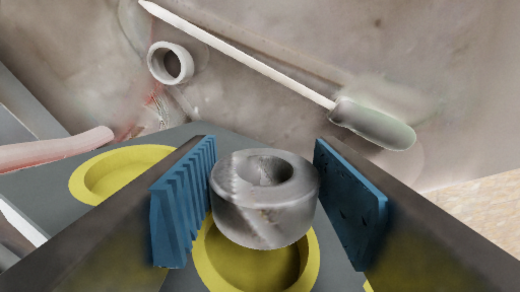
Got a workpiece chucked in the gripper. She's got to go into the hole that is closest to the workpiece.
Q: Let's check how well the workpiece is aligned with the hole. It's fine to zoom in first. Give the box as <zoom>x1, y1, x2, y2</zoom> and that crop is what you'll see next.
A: <zoom>120, 72, 340, 292</zoom>
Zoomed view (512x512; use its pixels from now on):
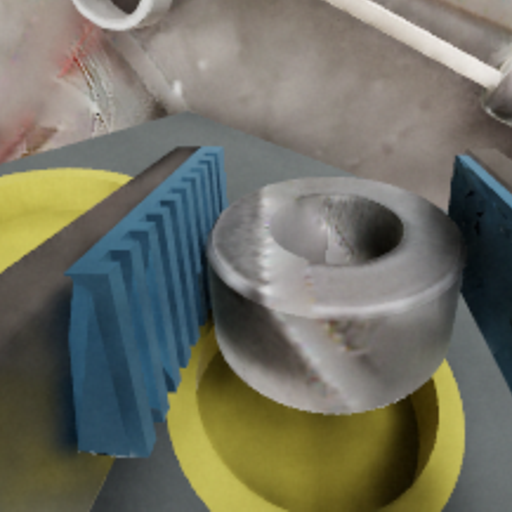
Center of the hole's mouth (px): [321, 367]
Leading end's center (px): [333, 306]
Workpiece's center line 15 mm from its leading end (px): [335, 238]
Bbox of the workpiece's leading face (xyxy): [215, 244, 450, 417]
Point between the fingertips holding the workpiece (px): [334, 205]
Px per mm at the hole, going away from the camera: 4.8
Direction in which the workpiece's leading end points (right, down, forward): [-0.02, 0.93, 0.38]
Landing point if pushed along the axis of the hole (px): [323, 336]
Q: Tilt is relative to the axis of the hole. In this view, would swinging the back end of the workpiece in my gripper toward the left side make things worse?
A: Yes
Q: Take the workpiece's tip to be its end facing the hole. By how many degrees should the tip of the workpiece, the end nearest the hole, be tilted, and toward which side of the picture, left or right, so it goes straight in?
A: 12° to the left
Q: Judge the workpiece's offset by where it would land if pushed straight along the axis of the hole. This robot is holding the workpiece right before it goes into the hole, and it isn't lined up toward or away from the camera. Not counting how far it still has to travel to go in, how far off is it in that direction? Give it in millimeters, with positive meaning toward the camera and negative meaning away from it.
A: -6.7 mm
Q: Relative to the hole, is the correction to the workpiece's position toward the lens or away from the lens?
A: Toward the lens
